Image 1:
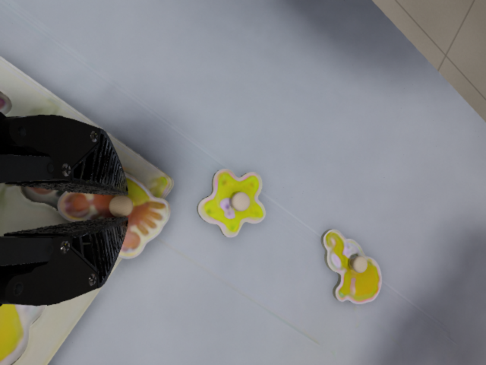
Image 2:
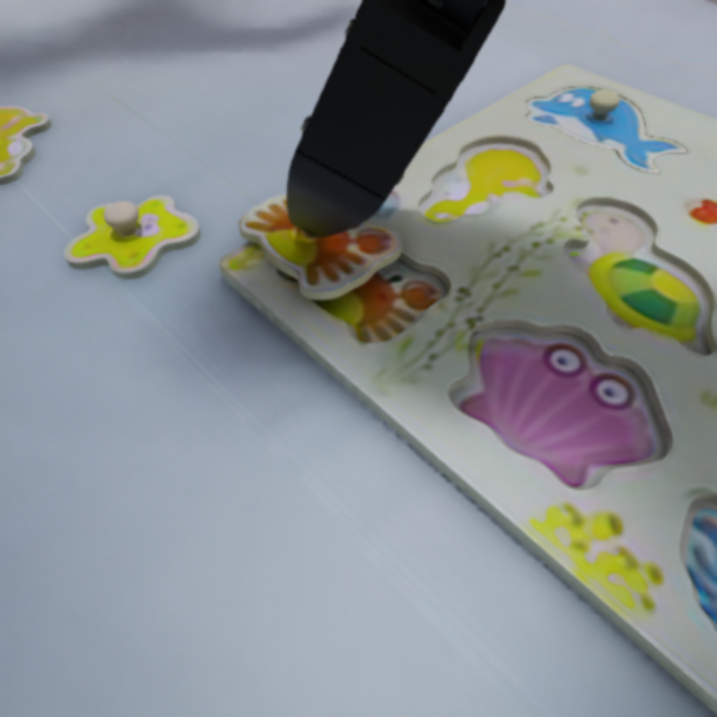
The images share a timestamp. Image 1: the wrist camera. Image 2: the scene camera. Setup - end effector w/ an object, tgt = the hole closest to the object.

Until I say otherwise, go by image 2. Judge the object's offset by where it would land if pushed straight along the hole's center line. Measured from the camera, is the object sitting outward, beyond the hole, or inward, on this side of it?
Outward
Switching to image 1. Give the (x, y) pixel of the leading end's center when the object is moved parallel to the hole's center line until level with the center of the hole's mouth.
[116, 207]
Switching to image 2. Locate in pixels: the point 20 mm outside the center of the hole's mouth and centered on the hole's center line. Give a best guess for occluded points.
[361, 230]
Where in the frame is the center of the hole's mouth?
[362, 274]
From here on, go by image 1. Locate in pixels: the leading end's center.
[116, 208]
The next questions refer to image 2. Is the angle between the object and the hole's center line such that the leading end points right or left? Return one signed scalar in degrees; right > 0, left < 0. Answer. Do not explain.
+0.1
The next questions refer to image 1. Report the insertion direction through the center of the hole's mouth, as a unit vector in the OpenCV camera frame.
[-0.36, 0.05, 0.93]
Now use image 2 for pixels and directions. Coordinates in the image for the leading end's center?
[319, 239]
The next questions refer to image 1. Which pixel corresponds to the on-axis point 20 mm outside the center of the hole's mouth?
[79, 185]
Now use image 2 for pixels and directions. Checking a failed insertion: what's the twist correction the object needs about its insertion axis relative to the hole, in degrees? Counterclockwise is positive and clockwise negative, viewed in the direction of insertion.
2.5°
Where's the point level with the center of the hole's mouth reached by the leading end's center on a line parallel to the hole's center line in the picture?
[319, 244]
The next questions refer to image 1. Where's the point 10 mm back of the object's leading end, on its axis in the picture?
[117, 208]
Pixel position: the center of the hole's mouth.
[82, 186]
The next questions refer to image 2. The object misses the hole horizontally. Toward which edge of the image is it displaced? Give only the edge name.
left
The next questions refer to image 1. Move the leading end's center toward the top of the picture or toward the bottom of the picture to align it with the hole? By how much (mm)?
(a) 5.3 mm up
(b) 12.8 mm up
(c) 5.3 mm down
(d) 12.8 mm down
b
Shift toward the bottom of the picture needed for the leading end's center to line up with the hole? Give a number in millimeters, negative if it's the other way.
-12.8
